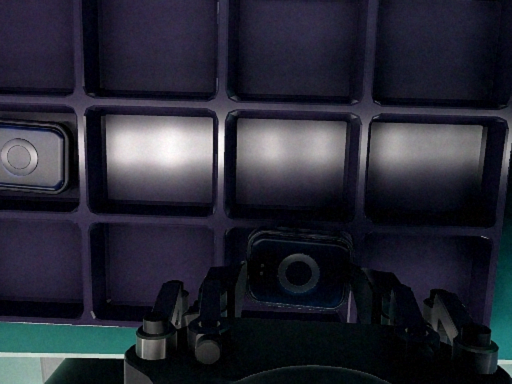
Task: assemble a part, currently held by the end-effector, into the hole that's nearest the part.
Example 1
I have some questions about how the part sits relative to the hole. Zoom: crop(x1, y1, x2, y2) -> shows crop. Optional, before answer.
crop(160, 100, 400, 340)
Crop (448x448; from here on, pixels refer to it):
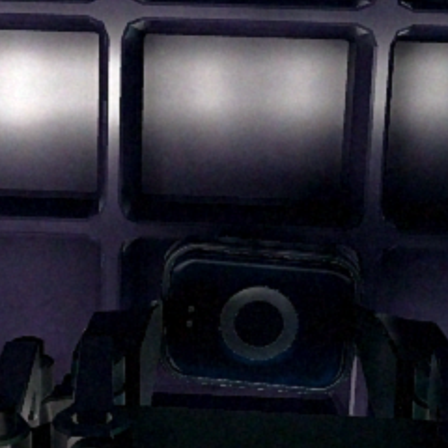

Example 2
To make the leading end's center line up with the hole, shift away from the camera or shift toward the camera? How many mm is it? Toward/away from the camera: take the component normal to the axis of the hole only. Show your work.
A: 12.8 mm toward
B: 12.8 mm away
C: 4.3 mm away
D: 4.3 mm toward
Leading end at (257, 308), hole at (236, 336)
Gap along the axis ≈ 15.0 mm
Pushed straight in, it lands at (254, 290)
Its miss has a component of 43.1 px toward the camera
Scale that way ≈ 3.37 px/mm
Offset = 43.1 / 3.37 = 12.8 mm
So: B

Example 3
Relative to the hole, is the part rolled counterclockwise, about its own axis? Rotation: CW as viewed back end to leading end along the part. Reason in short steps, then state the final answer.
Across its leading end, its midline runs from (161, 299) to (354, 317)
Matched to the hole, that would run from (161, 304) to (354, 313)
So it's rolled about 3° clockwise
So: No
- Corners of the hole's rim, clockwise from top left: (119, 235), (363, 244), (350, 433), (116, 423)
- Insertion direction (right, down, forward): [0.04, -0.18, 0.98]
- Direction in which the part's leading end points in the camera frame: [0.05, -0.22, 0.97]
